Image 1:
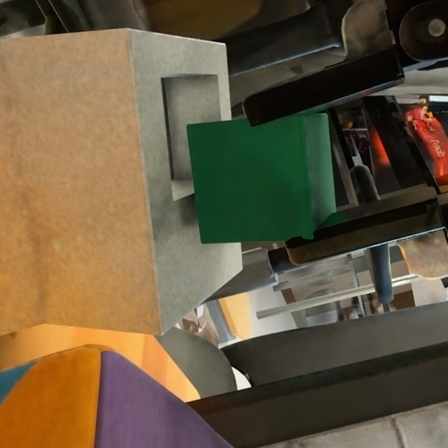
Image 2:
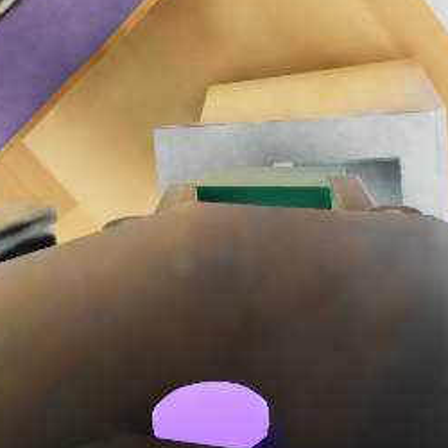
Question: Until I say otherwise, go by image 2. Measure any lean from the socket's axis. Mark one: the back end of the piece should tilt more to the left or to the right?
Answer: left
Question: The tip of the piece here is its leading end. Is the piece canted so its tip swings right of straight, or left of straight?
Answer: Left
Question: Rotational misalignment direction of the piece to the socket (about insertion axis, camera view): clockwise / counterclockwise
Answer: clockwise
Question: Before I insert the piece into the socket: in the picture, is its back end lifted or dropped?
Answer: Dropped
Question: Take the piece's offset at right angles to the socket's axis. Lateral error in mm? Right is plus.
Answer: -12 mm
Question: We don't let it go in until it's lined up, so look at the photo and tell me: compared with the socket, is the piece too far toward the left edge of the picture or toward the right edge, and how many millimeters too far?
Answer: Toward the left edge, 12 mm
